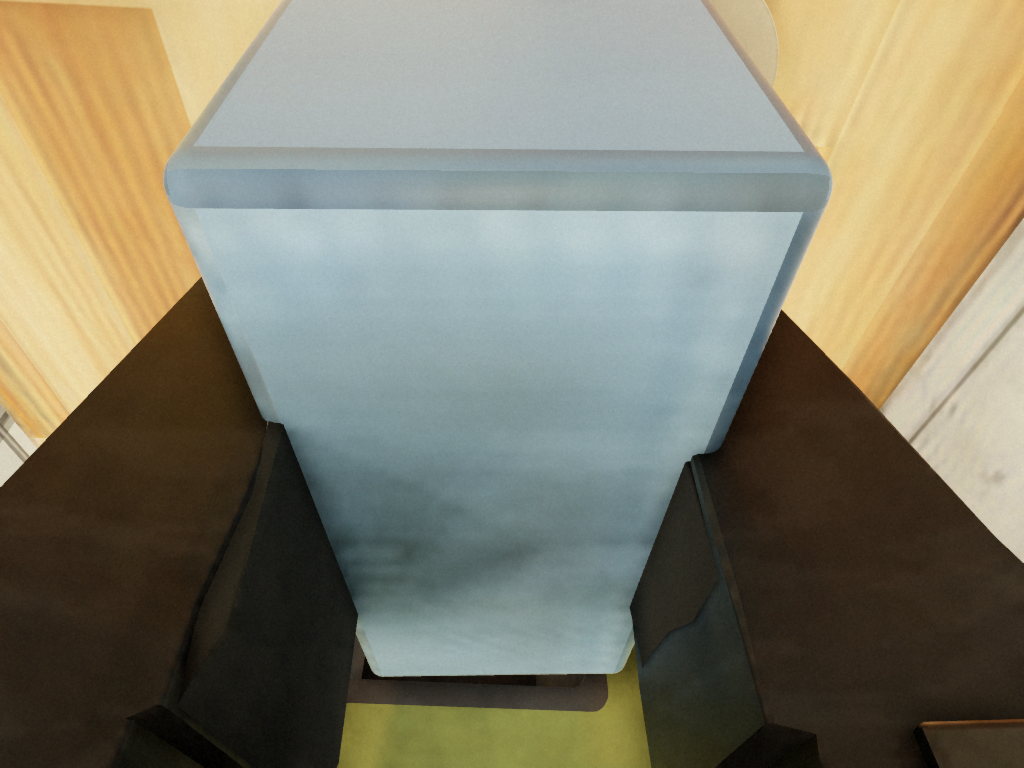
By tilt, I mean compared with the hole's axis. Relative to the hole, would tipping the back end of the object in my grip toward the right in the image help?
Yes

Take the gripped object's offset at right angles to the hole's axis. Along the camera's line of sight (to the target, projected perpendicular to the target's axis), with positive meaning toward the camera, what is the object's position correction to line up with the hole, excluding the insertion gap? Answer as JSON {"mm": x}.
{"mm": -1.7}

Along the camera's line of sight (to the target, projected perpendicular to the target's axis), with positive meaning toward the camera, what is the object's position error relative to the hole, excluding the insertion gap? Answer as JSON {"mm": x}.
{"mm": 1.7}

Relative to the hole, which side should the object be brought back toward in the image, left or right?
Left

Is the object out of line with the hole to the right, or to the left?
right
